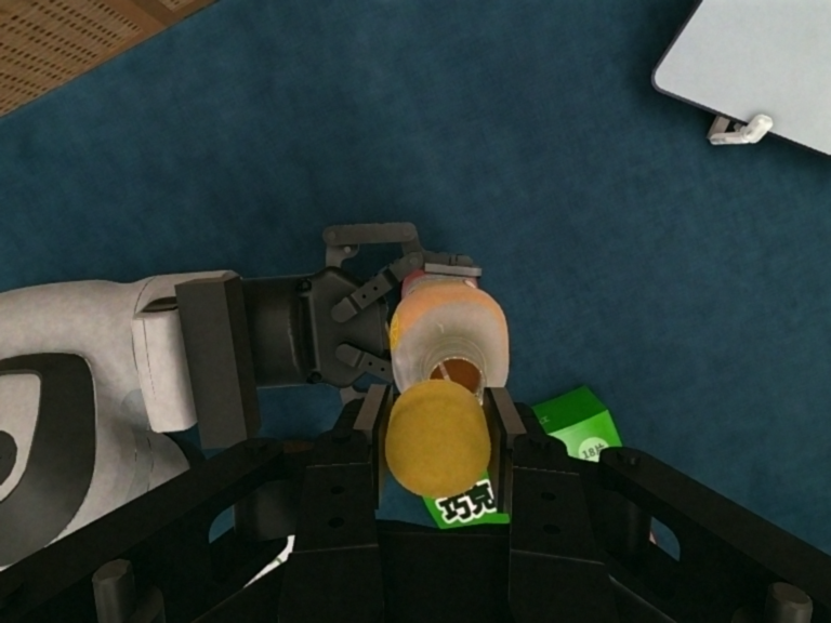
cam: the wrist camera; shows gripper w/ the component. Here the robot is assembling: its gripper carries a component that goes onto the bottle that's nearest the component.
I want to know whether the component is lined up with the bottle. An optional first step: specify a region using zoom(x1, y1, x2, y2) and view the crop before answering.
zoom(350, 310, 590, 550)
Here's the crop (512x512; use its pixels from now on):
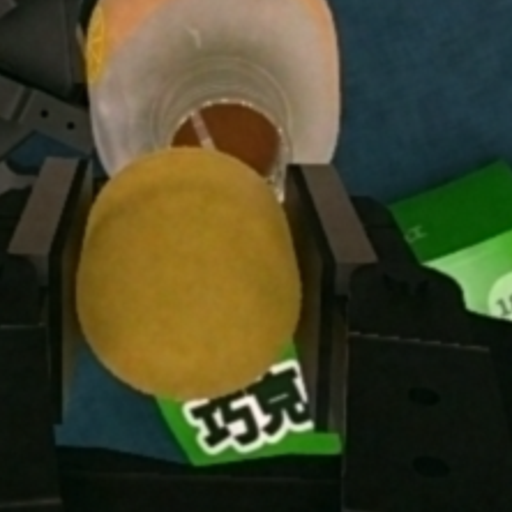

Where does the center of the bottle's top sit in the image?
[227, 159]

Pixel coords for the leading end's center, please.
[187, 243]

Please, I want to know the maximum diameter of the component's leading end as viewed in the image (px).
205

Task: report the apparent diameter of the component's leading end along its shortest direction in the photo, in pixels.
191

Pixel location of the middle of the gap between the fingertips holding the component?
[187, 238]

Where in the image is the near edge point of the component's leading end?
[173, 146]

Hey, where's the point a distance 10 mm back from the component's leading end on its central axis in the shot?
[187, 272]

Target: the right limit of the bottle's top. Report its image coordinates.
[293, 150]

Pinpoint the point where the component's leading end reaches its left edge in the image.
[86, 255]

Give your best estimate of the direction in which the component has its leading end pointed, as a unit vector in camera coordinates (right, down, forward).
[0.04, -0.18, 0.98]

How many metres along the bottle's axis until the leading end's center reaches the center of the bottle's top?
0.0456 m

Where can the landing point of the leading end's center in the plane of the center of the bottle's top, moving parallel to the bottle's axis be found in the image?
[179, 141]

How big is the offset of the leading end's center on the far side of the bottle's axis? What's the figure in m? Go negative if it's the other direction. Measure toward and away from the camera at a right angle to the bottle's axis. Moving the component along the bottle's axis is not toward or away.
-0.0049

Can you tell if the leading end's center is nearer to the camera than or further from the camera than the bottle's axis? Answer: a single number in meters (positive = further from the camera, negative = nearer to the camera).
-0.0049

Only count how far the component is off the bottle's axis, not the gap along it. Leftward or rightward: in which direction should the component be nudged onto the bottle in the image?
Rightward

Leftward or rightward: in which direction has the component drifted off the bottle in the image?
Leftward
